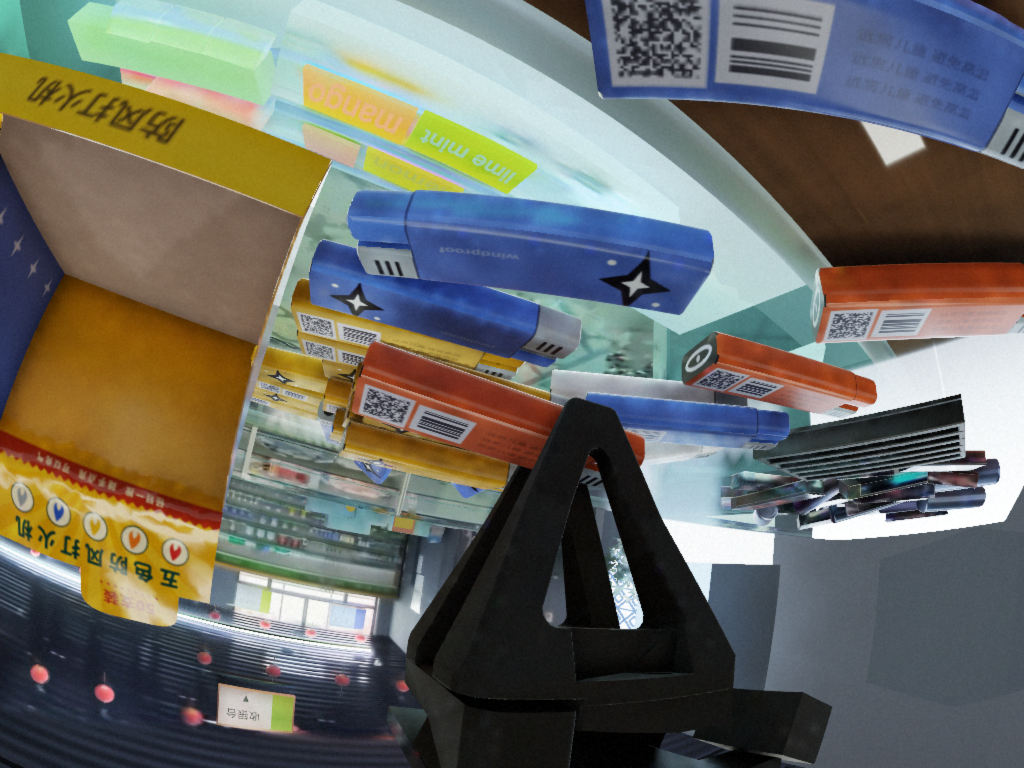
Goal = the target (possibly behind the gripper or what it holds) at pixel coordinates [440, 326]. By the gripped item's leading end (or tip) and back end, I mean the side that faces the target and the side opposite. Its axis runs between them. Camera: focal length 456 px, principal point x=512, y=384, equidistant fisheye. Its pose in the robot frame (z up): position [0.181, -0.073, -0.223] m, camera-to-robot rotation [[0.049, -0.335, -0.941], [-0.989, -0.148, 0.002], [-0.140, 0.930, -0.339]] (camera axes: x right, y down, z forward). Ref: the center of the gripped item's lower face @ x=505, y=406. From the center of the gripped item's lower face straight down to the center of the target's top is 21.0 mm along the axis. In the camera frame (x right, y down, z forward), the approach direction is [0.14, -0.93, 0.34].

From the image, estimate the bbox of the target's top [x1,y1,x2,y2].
[306, 269, 580, 372]
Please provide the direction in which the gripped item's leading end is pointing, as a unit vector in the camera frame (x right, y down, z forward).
[0.14, -0.82, 0.55]
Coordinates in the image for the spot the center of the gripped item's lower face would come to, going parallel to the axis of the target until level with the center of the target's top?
x=515, y=340
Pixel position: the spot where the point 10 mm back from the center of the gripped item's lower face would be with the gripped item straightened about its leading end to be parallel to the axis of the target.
x=500, y=440
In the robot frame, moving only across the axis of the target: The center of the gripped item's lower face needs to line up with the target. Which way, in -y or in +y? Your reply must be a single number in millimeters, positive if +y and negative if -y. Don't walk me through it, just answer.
23.0
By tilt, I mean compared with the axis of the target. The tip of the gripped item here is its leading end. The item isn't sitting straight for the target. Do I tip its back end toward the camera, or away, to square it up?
Away
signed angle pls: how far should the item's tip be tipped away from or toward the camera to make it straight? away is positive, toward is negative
-14°
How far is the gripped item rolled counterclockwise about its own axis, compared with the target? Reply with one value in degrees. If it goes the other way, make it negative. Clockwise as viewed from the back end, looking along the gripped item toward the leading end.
1
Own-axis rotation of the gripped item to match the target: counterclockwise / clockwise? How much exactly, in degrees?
1 deg clockwise
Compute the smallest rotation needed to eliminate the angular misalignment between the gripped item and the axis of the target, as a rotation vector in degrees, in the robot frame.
[1, -14, 0]
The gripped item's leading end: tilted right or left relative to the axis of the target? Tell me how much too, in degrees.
2 deg right
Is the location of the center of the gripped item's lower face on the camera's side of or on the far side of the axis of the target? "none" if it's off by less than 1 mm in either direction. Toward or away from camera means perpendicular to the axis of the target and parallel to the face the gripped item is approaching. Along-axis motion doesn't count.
none
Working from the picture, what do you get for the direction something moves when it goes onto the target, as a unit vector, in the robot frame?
[0.00, 0.00, -1.00]
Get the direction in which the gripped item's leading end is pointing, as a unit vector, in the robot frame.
[-0.24, -0.01, -0.97]
